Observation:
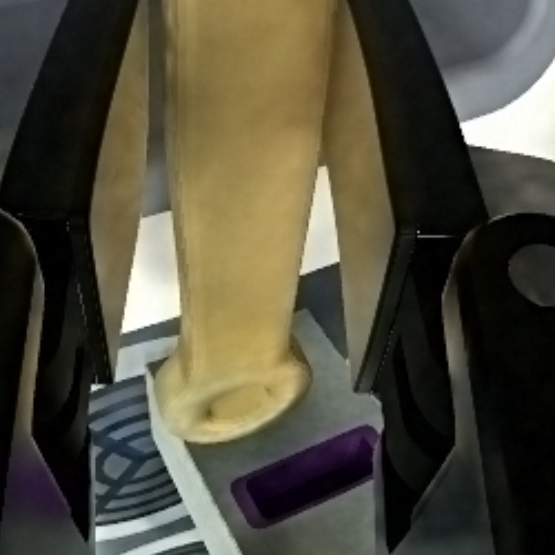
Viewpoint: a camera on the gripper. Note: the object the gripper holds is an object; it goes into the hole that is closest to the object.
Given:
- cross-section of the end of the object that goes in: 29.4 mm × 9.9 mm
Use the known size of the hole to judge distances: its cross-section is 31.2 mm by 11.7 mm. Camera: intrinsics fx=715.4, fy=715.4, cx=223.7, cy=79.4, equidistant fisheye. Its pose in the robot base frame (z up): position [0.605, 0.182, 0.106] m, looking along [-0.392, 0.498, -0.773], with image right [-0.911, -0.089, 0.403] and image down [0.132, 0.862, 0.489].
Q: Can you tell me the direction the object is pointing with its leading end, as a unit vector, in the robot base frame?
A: [-0.10, 0.99, -0.04]
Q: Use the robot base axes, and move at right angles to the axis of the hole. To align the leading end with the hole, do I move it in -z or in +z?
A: +z
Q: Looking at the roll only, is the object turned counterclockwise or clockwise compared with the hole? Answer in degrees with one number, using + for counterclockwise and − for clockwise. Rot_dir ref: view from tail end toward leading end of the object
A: -7
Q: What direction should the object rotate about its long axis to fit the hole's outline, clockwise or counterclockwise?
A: counterclockwise
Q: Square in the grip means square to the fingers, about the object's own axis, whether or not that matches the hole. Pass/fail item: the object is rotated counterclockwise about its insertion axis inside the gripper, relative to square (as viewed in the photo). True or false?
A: True
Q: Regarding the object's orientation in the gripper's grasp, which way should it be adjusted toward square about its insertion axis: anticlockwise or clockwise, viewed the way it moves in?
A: Clockwise
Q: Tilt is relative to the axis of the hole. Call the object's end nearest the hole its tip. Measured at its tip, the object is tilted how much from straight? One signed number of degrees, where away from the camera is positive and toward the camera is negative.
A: +2°
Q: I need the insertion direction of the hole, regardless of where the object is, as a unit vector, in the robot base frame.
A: [-0.08, 1.00, 0.00]
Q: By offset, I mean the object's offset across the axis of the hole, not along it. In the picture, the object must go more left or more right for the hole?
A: More right
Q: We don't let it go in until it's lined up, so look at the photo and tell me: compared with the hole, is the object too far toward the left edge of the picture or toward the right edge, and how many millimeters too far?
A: Toward the left edge, 19 mm
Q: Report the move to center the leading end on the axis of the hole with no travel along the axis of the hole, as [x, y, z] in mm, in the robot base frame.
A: [-17.0, -1.3, 9.5]
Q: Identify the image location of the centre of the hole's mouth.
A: (315, 475)
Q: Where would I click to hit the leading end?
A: (231, 421)
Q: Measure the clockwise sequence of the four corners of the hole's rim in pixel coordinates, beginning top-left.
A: (241, 480), (360, 430), (385, 466), (265, 522)
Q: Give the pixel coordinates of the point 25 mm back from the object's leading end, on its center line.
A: (234, 355)
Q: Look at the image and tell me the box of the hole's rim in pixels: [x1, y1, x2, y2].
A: [241, 430, 385, 522]
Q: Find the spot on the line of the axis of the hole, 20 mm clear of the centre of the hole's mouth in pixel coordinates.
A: (326, 433)
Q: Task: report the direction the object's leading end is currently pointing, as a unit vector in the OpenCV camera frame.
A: [-0.01, 0.83, 0.56]
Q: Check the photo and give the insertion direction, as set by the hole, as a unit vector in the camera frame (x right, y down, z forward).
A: [-0.02, 0.85, 0.53]
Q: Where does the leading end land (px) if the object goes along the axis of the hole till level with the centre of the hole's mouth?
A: (229, 469)
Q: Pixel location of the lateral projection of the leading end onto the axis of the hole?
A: (327, 427)
